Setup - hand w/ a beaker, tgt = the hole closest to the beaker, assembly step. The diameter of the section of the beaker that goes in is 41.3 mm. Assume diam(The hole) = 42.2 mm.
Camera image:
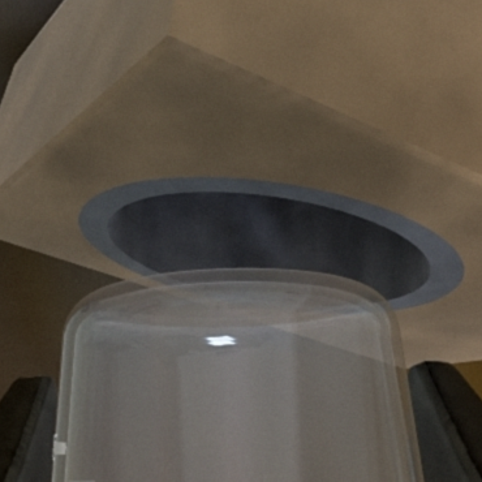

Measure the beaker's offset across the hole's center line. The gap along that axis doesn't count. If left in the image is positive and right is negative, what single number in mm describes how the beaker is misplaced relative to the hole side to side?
+4.0 mm
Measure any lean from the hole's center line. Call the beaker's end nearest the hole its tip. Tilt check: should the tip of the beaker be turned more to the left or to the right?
right
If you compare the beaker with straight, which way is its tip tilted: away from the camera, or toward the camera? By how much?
Toward the camera, 4.6 degrees
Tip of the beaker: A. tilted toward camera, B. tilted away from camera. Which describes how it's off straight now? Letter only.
A
